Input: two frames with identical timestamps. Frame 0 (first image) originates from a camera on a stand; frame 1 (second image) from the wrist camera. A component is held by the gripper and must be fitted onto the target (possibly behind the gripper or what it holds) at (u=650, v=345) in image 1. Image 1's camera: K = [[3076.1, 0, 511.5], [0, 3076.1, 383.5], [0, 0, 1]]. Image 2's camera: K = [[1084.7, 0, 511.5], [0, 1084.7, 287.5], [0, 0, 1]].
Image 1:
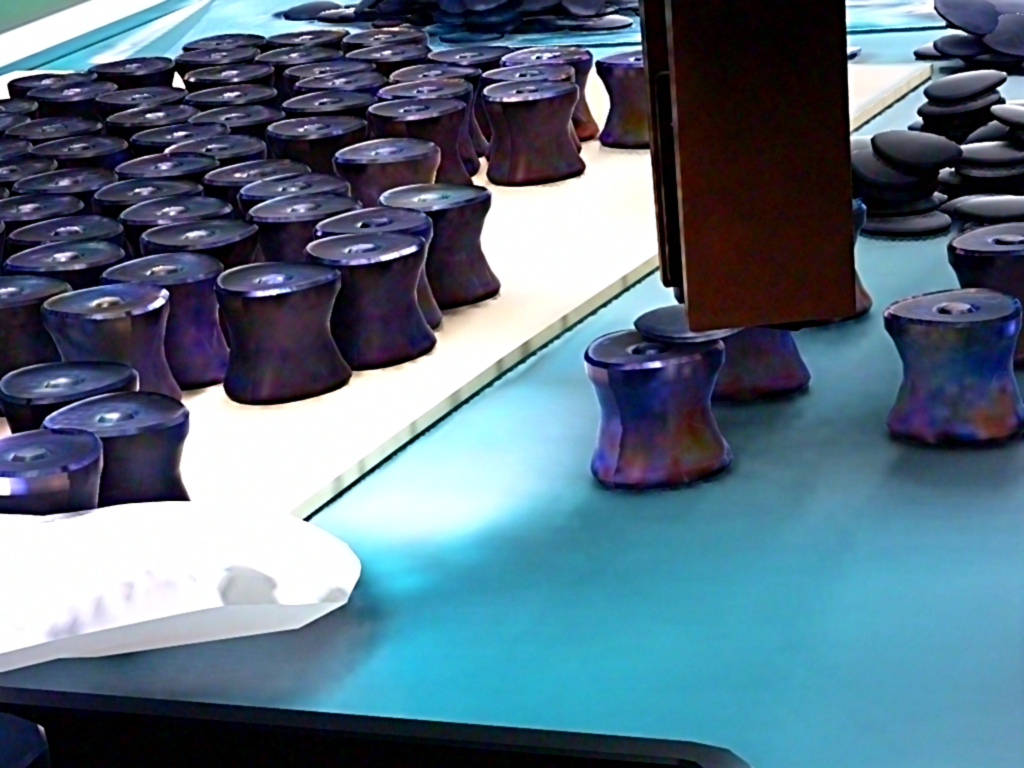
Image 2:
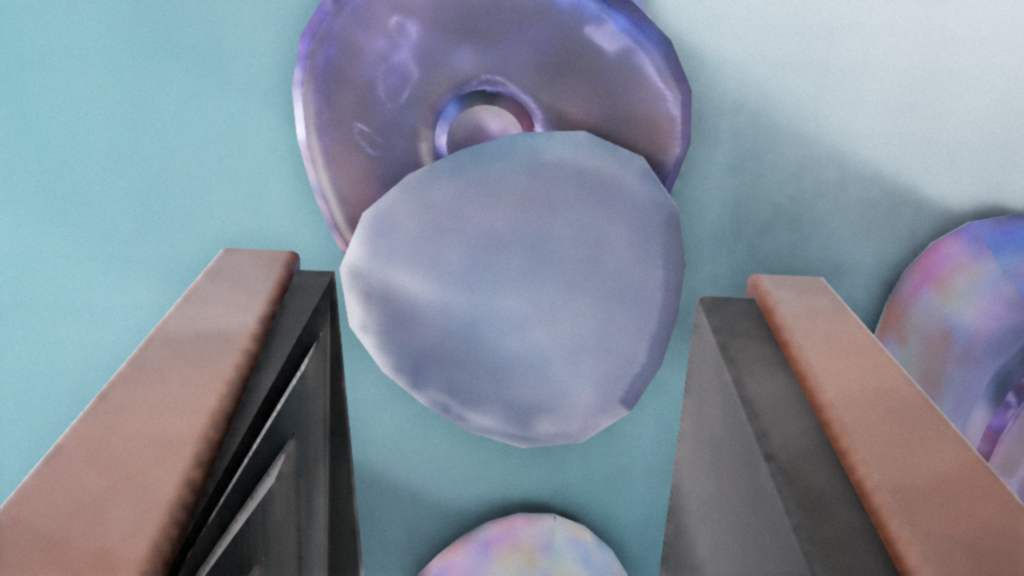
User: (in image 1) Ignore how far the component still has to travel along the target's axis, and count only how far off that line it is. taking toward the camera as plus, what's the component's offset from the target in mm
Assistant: -3.5 mm
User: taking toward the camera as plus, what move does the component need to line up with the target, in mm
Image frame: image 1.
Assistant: +3.5 mm
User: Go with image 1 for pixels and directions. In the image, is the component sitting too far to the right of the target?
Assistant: Yes
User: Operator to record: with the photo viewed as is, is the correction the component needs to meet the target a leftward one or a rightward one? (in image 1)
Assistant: Leftward
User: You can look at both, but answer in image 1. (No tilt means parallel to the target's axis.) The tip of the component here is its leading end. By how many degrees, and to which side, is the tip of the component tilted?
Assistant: 2° to the right
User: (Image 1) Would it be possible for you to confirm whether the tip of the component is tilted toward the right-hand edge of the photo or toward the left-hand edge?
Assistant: It is tilted toward the right-hand edge.
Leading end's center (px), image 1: (695, 325)
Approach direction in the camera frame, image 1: [0.08, 0.96, 0.27]
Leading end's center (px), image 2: (521, 288)
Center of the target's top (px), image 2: (484, 145)
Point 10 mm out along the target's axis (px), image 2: (483, 203)
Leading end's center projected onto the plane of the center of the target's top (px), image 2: (520, 275)
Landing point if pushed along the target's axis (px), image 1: (696, 336)
